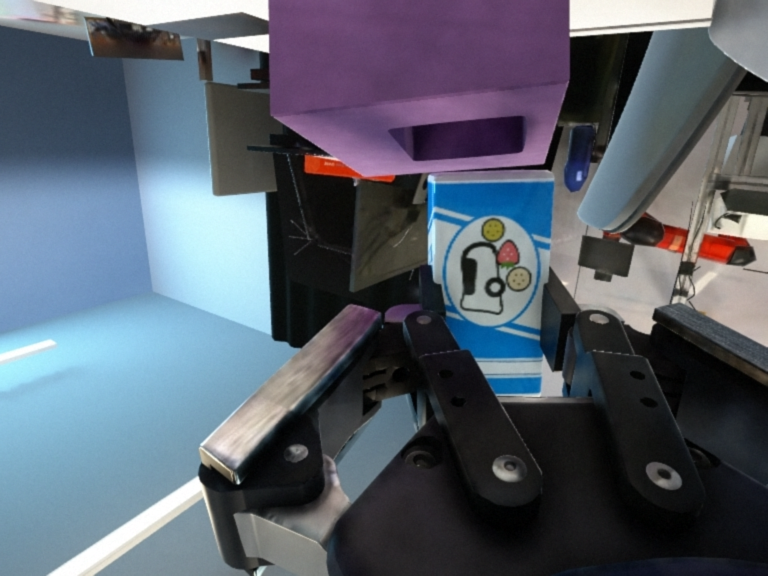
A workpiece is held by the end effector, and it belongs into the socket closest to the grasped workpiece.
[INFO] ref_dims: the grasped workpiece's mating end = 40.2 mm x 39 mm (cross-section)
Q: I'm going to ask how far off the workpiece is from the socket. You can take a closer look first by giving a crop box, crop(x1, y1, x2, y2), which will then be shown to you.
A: crop(280, 40, 680, 440)
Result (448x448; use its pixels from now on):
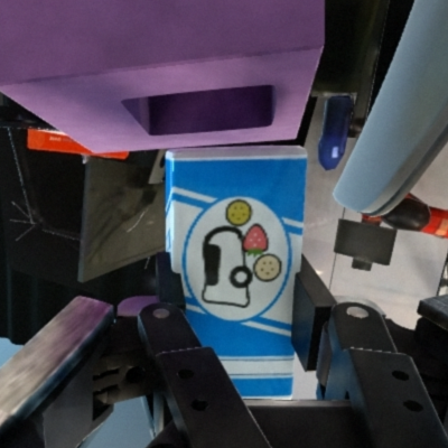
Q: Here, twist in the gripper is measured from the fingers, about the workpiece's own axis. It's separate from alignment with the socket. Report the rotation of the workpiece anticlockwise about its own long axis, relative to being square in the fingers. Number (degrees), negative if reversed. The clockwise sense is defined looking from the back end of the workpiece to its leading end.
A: 0
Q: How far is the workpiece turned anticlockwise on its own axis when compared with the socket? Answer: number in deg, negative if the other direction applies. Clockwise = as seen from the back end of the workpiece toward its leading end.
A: -13
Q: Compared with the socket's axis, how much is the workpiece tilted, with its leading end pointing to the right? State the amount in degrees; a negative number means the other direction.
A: 1
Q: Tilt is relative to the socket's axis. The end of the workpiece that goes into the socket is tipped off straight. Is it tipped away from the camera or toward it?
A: toward
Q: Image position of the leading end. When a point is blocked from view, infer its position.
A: (228, 147)
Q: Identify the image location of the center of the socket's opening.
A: (203, 114)
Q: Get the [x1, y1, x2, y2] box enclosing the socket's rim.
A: [117, 82, 278, 136]
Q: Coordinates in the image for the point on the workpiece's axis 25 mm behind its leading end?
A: (226, 225)
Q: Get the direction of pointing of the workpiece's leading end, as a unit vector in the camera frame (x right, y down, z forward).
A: [-0.03, -0.97, -0.26]
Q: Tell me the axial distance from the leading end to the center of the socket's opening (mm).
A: 11 mm
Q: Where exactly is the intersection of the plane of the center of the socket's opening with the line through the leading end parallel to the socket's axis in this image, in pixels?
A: (228, 112)
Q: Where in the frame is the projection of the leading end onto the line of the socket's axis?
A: (203, 148)
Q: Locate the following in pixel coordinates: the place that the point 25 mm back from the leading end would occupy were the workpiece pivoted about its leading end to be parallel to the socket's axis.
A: (229, 226)
